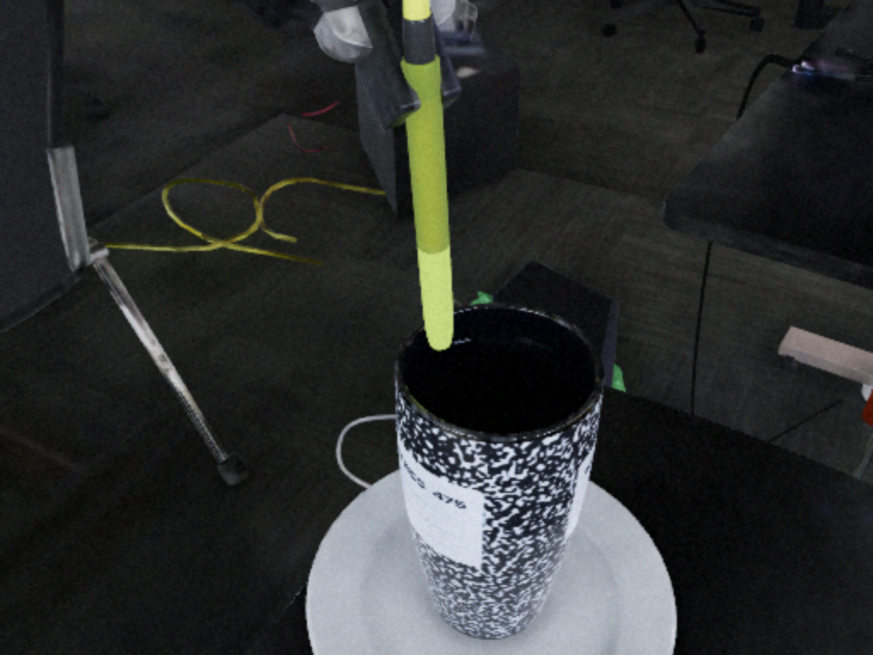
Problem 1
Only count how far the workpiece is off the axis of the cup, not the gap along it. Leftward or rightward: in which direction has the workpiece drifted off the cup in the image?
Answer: Leftward

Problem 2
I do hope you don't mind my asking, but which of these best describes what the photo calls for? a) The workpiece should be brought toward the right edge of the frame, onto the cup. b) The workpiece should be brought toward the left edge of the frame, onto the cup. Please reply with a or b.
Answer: a

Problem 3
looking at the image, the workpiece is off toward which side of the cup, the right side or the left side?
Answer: the left side

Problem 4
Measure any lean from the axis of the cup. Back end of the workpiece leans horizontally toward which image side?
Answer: Left

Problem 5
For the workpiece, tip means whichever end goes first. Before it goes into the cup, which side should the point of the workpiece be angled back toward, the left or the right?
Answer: It should be angled back toward the left.

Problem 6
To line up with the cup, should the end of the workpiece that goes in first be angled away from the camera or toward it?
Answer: toward

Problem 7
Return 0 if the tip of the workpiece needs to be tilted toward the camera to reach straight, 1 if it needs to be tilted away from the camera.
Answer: 0

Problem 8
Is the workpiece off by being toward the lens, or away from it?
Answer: Away from the lens, 8.2 mm.

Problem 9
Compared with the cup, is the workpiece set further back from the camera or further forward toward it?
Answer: Further back
